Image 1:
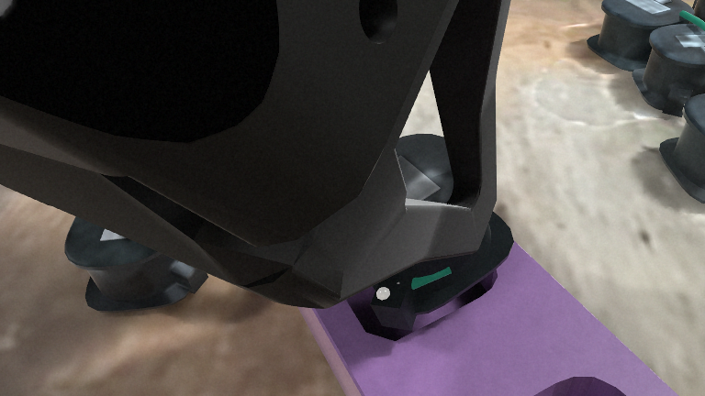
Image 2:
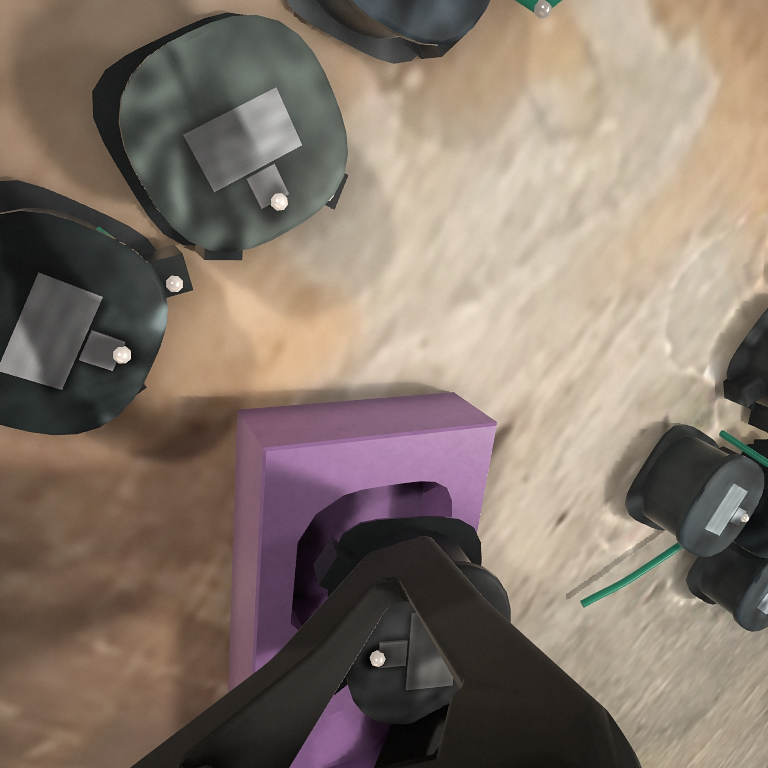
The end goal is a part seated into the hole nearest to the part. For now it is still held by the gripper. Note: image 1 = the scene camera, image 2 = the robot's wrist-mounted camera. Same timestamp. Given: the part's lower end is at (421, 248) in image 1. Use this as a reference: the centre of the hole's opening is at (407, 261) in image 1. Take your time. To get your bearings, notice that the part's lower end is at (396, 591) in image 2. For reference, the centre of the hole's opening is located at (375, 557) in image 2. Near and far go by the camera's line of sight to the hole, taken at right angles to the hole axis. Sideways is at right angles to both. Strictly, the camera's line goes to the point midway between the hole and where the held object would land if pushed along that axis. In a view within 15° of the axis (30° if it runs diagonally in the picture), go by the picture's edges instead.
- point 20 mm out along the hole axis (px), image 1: (406, 206)
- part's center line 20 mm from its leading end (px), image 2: (421, 646)
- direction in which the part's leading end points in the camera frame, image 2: [-0.23, -0.23, 0.95]
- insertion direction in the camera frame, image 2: [-0.44, -0.35, 0.83]
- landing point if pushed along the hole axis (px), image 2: (380, 570)
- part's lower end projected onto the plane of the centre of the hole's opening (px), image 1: (421, 268)
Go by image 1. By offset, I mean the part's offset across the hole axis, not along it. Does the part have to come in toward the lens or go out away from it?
out
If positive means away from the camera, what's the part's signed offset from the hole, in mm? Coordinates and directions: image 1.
-2 mm
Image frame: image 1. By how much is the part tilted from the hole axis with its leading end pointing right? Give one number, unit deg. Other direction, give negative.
15.6
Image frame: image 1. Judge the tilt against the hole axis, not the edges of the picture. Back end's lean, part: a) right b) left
b
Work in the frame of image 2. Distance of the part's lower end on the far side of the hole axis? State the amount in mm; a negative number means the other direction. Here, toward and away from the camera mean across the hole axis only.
4
